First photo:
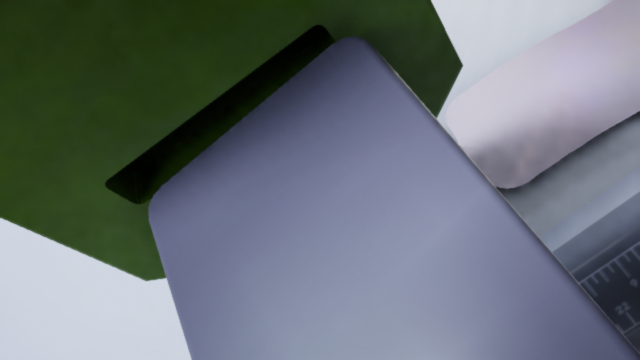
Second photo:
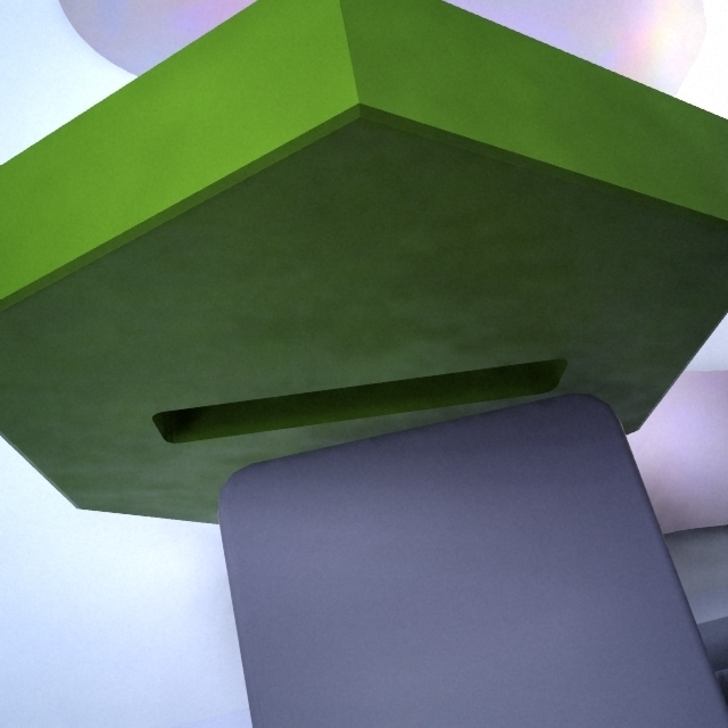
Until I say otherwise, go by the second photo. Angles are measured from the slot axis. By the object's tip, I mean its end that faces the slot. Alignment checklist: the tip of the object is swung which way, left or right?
left
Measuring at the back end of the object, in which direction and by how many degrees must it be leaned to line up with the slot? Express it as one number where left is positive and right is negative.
+4.3°
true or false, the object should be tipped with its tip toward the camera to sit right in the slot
false
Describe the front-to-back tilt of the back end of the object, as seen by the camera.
Leaning away from the camera
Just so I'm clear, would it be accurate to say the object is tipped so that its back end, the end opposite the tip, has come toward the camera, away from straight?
No
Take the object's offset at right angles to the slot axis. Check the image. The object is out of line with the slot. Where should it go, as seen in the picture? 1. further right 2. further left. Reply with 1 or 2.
2
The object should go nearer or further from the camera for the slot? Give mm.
Nearer, 2.9 mm.
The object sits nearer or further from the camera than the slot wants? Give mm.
Further, 2.9 mm.
